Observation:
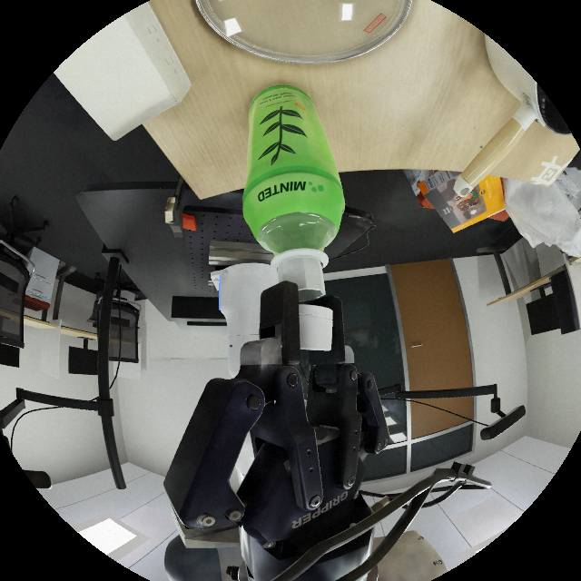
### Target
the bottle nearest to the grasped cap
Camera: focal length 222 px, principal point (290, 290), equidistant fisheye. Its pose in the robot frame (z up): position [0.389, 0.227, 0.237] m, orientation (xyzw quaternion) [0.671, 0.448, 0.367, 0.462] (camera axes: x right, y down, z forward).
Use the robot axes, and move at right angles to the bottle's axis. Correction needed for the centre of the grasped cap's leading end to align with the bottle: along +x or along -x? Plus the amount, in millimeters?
0 mm
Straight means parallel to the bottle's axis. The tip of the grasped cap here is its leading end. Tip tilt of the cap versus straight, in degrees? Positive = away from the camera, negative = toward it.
-2°
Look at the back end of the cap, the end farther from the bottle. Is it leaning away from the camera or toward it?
Away
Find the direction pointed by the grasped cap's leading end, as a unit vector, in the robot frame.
[0.00, 0.15, -0.99]
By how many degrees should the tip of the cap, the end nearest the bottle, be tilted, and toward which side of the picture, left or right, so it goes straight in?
8° to the left
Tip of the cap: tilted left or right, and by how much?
Right by 8°
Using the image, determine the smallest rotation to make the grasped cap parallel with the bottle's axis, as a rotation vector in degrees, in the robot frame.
[-9, 0, 0]
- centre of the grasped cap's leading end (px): (304, 309)
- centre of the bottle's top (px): (303, 295)
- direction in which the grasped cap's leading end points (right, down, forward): [0.06, -0.97, 0.25]
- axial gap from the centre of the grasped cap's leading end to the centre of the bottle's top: 8 mm
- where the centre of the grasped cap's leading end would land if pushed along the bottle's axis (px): (302, 295)
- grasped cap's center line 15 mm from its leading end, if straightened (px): (306, 338)
